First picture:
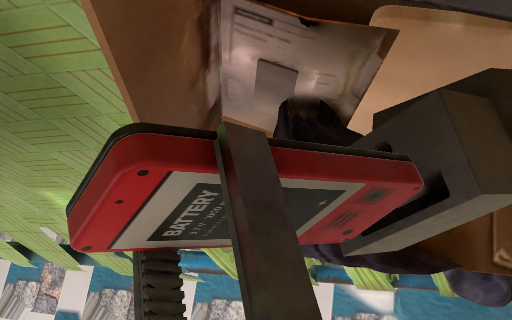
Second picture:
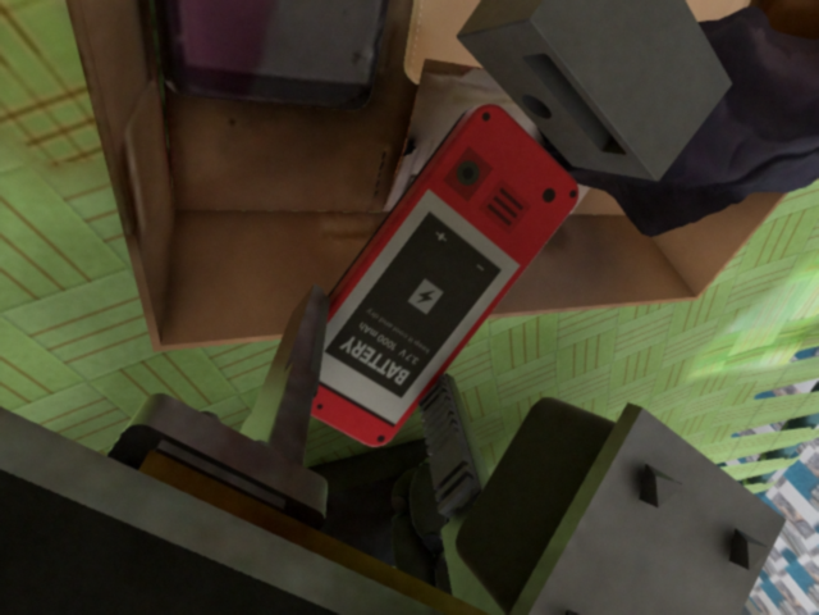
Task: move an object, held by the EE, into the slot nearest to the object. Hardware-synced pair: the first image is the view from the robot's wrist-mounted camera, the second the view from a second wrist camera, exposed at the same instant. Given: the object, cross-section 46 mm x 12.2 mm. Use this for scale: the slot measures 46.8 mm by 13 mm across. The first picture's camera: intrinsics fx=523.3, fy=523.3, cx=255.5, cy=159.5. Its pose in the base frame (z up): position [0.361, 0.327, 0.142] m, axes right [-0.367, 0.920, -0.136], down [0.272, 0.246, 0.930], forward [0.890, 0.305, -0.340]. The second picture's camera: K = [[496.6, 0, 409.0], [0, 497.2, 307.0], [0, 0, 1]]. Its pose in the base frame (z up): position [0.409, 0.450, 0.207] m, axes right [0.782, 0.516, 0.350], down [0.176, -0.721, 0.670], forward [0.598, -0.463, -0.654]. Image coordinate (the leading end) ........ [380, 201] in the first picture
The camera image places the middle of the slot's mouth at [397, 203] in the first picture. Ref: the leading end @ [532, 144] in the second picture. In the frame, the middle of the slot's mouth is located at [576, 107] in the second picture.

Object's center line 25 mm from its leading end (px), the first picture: [334, 200]
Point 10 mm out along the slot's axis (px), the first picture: [382, 204]
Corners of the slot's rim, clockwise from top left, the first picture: [353, 209], [438, 165], [451, 196], [362, 237]
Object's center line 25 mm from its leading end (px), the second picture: [483, 208]
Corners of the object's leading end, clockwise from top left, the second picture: [480, 102], [496, 99], [583, 186], [563, 183]
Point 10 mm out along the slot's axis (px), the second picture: [557, 133]
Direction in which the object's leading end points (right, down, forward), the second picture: [0.60, -0.79, -0.10]
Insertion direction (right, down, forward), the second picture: [0.59, -0.81, -0.09]
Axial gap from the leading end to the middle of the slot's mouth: 18.7 mm
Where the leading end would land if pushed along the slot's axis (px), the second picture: [568, 94]
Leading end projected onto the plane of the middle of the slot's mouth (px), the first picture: [410, 201]
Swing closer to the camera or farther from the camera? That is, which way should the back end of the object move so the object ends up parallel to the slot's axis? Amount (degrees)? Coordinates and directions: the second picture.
1° closer
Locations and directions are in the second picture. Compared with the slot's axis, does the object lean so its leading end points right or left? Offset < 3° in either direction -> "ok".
ok
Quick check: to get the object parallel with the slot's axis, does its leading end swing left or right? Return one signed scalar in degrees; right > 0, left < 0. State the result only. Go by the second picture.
-1
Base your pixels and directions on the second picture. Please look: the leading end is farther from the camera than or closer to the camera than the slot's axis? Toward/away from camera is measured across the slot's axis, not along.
Closer
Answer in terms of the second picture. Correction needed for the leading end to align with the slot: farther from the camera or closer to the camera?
Farther
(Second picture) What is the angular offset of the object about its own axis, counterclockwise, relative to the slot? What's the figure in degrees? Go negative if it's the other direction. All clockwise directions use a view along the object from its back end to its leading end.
8
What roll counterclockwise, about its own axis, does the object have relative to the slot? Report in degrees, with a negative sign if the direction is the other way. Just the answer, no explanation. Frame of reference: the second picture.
8
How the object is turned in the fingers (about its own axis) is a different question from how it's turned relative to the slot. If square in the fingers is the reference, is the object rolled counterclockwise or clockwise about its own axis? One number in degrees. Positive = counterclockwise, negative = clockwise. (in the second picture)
-3
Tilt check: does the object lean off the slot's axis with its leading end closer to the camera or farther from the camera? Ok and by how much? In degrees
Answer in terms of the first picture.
0°
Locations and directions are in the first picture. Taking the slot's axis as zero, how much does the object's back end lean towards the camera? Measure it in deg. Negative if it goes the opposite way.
0
